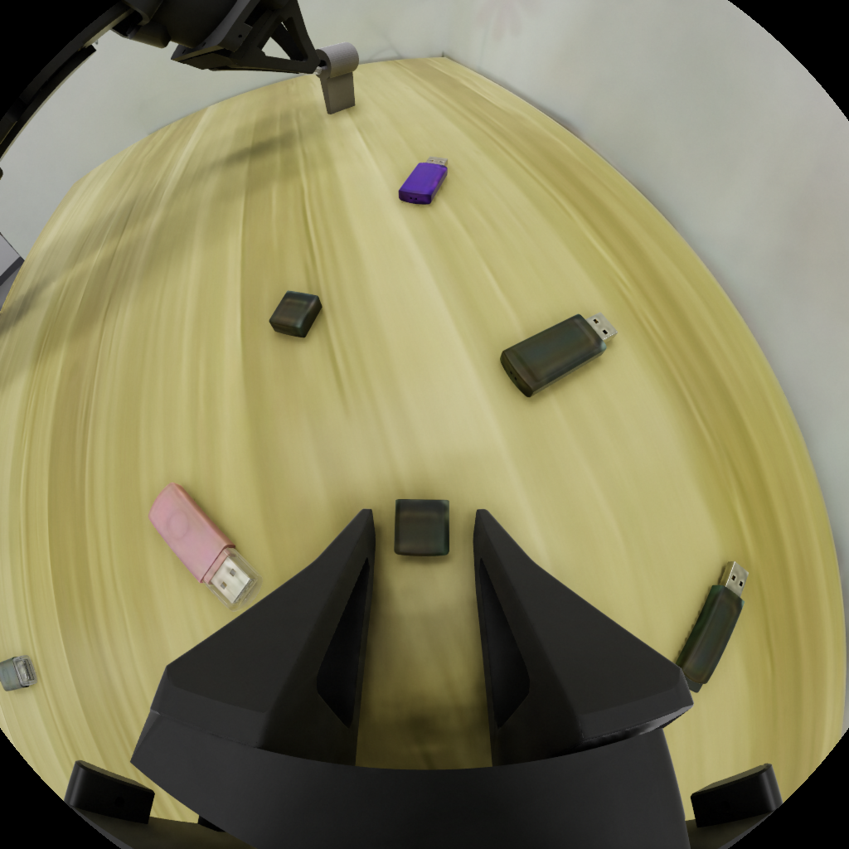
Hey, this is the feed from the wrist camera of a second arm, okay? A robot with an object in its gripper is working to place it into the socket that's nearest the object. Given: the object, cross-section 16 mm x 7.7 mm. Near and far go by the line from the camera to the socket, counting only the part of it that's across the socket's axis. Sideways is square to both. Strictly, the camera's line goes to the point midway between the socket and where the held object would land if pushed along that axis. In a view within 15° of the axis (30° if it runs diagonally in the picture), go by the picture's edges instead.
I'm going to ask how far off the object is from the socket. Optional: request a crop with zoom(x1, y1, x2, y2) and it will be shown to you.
zoom(260, 20, 360, 120)
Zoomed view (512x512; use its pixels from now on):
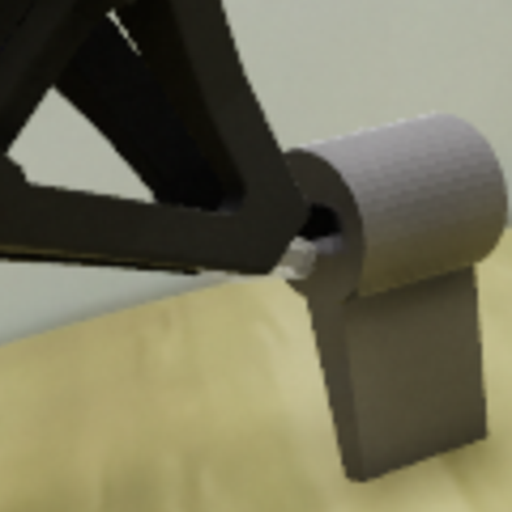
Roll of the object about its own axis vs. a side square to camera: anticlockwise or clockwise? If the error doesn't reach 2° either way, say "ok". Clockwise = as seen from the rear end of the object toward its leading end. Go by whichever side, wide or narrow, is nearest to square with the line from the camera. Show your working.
Across its leading end, its midline runs from (284, 270) to (295, 232)
Square to the camera, that would run from (289, 271) to (291, 231)
So it's rolled about 18° clockwise
Answer: Clockwise
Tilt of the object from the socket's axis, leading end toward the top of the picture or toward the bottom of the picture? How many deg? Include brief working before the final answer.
Leading end at (290, 251)
10 mm back along its center line: (240, 254)
If it were straight, that would be at (238, 267)
The difference has a component of 12.3 px toward the top of the picture
At about 5.18 px/mm, that's 12.3 / 5.18 = 2.4 mm
Its rear end leans asin(2.4 / 10) = 14° that way, so its leading end points toward the bottom of the picture
Answer: Down, 14°
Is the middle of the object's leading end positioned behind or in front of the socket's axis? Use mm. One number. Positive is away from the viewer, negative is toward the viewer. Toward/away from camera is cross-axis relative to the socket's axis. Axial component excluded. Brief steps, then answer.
Leading end at (290, 251), socket at (310, 227)
Gap along the axis ≈ 4.0 mm
Pushed straight in, it lands at (310, 245)
Its miss has a component of 5.1 px away from the viewer
Scale that way ≈ 3.17 px/mm
Offset = 5.1 / 3.17 = 1.6 mm
Answer: 1.6
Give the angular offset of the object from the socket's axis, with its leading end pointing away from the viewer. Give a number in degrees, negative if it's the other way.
8
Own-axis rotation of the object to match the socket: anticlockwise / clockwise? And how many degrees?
Anticlockwise, 14°
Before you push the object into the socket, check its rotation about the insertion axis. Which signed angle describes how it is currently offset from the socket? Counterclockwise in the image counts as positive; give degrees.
-14°
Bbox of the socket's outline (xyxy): [278, 203, 342, 252]
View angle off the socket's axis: 59°
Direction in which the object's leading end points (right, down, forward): [0.61, -0.61, 0.51]
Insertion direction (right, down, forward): [0.70, -0.67, 0.25]
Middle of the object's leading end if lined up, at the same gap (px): (289, 233)
